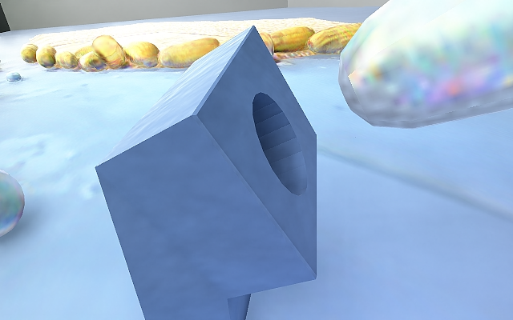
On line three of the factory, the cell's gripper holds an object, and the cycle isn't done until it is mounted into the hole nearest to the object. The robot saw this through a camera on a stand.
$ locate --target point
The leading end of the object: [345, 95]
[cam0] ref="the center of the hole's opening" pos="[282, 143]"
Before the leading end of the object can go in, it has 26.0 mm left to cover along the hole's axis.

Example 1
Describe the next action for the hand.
Shift the object 6.2 mm down in the image and 1.8 mm away from the camera. Then guide it straight in.
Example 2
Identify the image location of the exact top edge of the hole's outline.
[260, 92]
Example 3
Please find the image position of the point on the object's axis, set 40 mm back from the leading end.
[489, 27]
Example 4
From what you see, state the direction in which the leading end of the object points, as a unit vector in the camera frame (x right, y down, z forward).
[-0.83, 0.36, 0.42]
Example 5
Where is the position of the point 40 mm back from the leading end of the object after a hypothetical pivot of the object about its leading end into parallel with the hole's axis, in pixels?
[490, 29]
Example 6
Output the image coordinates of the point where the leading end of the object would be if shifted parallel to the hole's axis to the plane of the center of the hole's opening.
[274, 127]
